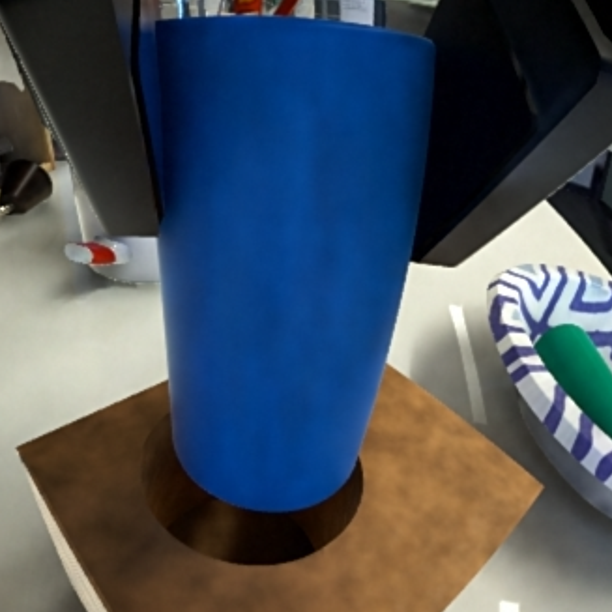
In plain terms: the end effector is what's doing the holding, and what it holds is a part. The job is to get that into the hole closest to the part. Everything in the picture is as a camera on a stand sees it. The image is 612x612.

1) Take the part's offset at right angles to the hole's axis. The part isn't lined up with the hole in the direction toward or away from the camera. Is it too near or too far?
Too far
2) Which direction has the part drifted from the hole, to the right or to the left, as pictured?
It has drifted to the right.
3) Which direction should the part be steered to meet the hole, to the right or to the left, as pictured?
It should be steered to the left.
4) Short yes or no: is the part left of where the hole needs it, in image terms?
No
